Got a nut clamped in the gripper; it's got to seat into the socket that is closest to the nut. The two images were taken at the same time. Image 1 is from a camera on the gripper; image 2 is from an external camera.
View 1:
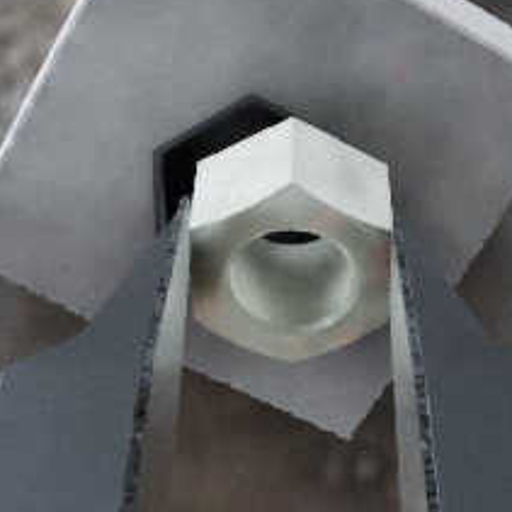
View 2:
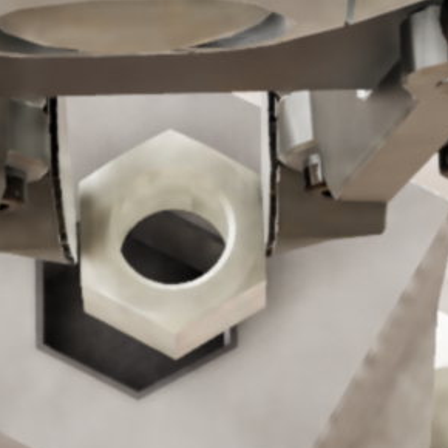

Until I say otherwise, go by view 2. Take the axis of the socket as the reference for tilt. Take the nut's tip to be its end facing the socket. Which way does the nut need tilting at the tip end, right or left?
Left

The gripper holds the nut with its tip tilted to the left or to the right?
The tip is tilted to the right.

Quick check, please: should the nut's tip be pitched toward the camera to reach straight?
Yes

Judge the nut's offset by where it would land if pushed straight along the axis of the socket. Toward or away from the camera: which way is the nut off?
Away from the camera

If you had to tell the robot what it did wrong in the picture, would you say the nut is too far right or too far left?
I'd say it's too far right.

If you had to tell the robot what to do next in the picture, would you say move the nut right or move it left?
I'd say move it left.
